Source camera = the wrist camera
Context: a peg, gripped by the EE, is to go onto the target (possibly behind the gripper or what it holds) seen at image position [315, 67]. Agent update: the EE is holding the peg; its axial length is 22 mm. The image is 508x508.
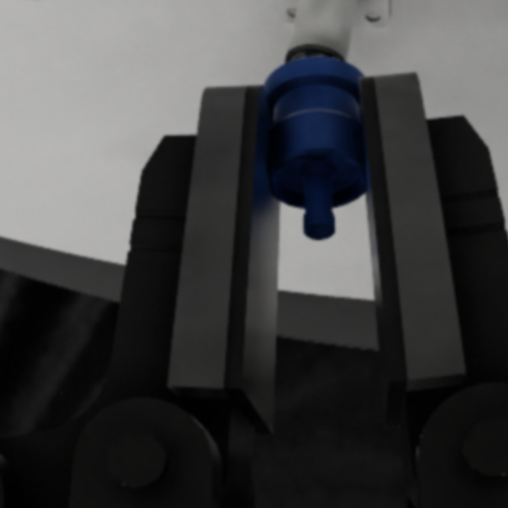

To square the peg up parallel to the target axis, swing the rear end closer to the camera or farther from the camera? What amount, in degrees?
7 degrees farther

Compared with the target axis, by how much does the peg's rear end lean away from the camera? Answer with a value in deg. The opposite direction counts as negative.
-7

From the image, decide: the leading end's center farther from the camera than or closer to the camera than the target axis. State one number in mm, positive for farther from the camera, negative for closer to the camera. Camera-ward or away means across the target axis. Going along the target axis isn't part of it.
2

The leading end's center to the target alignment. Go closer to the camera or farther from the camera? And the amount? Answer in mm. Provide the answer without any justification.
2 mm closer

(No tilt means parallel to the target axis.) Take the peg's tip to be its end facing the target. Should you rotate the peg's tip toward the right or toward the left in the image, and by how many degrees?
Toward the right, 9°

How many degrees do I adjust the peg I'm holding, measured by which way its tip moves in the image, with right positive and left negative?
9°
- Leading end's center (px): [316, 90]
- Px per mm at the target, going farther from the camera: 4.5
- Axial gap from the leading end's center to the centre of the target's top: 3 mm
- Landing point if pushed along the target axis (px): [318, 75]
